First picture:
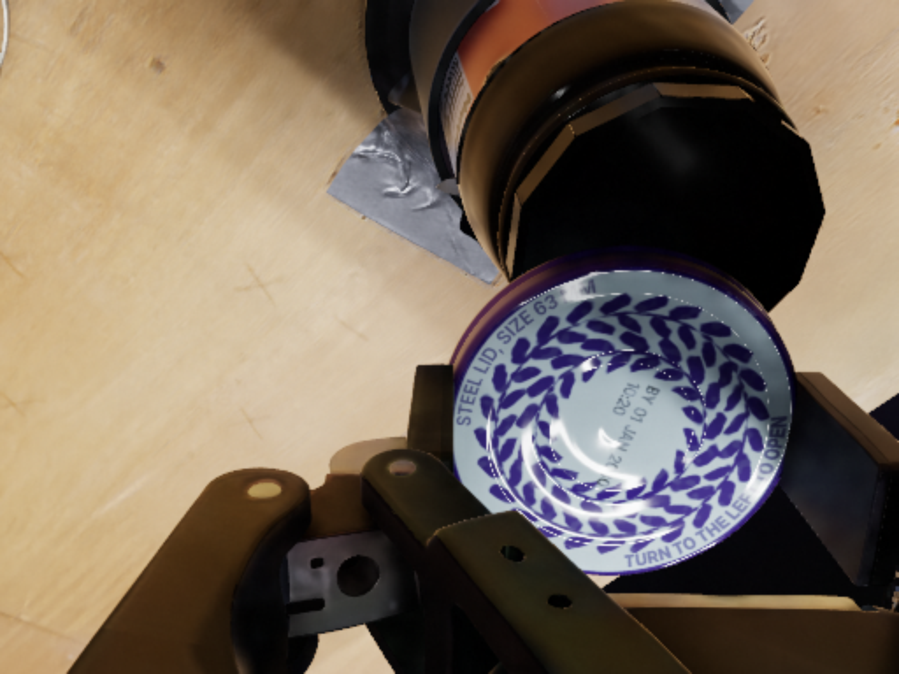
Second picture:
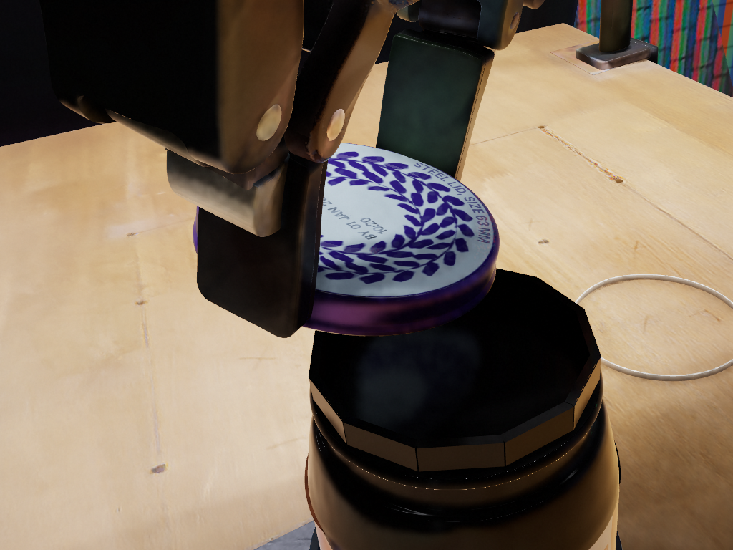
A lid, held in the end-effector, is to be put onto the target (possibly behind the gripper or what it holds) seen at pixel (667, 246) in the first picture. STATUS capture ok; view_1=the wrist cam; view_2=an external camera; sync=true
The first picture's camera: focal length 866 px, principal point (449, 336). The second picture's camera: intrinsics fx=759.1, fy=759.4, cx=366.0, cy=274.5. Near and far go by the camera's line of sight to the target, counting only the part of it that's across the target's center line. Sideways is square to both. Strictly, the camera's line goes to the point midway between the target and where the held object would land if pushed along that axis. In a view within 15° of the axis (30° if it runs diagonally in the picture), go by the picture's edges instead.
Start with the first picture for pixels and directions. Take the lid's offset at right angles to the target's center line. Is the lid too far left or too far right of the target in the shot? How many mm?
Left, 22 mm
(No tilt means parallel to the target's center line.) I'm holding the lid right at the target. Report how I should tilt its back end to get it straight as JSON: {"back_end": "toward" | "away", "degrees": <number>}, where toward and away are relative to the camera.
{"back_end": "away", "degrees": 15}
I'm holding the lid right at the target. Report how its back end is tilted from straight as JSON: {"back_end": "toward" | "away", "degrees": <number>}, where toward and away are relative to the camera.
{"back_end": "toward", "degrees": 15}
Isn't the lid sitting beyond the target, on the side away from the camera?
Yes
